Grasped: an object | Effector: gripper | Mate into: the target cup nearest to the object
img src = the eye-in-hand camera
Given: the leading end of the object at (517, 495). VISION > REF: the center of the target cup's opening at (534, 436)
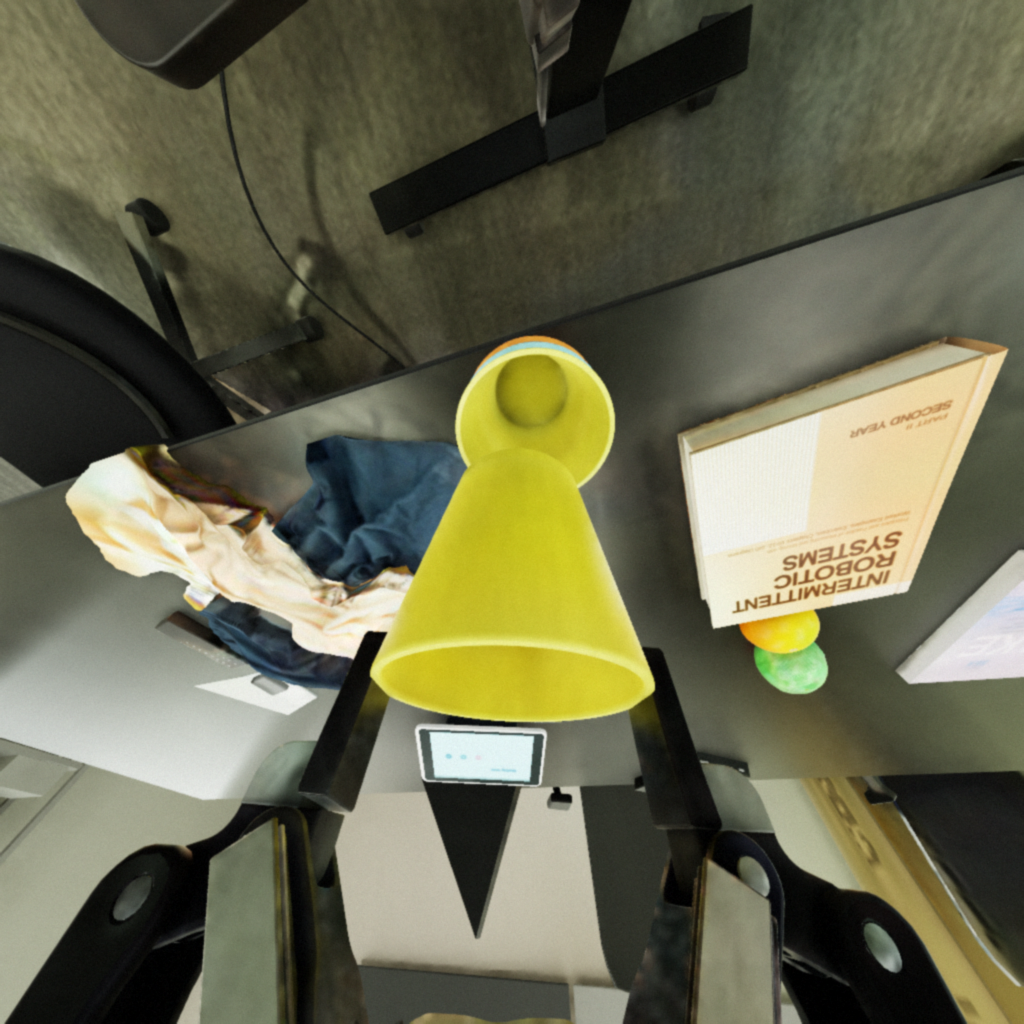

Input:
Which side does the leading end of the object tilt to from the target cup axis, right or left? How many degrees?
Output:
1° right

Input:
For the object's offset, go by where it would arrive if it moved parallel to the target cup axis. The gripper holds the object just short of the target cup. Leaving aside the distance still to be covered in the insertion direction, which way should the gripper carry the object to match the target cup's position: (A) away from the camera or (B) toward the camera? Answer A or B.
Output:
B

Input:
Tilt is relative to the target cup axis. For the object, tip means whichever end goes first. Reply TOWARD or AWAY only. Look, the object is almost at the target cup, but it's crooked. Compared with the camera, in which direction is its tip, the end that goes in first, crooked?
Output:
TOWARD

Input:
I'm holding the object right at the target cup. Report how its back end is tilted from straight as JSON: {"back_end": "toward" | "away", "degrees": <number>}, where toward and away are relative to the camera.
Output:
{"back_end": "away", "degrees": 10}
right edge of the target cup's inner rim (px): (609, 435)
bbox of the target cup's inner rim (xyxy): [460, 355, 608, 497]
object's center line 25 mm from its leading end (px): (515, 535)
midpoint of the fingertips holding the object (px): (513, 627)
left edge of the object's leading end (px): (459, 495)
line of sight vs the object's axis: 43°
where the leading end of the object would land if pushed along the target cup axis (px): (518, 472)
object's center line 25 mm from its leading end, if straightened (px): (516, 528)
